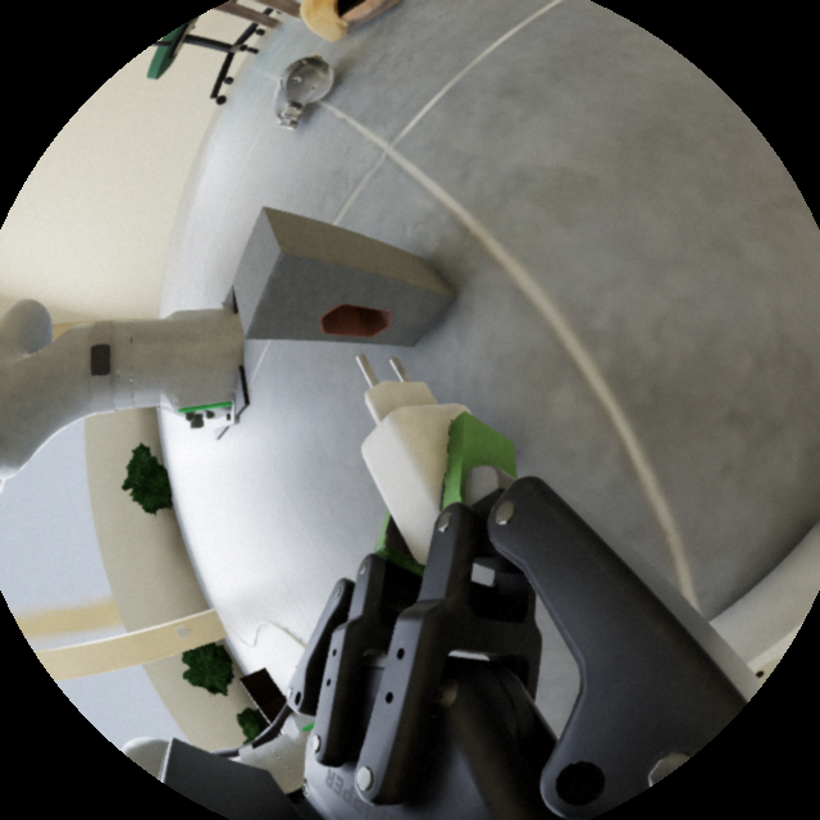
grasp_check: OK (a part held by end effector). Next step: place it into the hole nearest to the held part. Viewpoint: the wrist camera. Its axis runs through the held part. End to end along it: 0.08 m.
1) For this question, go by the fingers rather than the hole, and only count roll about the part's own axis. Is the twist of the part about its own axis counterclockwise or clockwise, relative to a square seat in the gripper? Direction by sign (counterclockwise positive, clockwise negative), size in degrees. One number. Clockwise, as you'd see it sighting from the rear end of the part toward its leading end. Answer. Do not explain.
0
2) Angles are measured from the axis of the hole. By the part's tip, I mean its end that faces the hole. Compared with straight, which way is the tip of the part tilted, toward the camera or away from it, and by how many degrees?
Away from the camera, 4°
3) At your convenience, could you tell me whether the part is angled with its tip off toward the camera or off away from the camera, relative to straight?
Away
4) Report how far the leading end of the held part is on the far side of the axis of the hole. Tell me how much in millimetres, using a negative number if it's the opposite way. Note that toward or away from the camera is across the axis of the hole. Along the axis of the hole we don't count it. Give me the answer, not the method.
+13.6
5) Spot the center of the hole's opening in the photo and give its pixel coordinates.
(358, 321)
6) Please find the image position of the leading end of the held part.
(377, 358)
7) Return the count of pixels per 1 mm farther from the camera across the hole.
1.5
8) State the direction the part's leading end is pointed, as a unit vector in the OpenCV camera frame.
[-0.46, -0.81, 0.37]
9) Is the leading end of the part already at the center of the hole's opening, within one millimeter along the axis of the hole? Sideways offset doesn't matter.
No
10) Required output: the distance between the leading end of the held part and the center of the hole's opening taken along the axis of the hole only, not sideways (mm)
11.5
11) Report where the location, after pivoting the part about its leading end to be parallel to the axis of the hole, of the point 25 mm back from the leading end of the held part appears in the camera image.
(406, 408)
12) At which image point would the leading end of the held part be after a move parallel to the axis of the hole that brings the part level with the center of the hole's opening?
(366, 338)
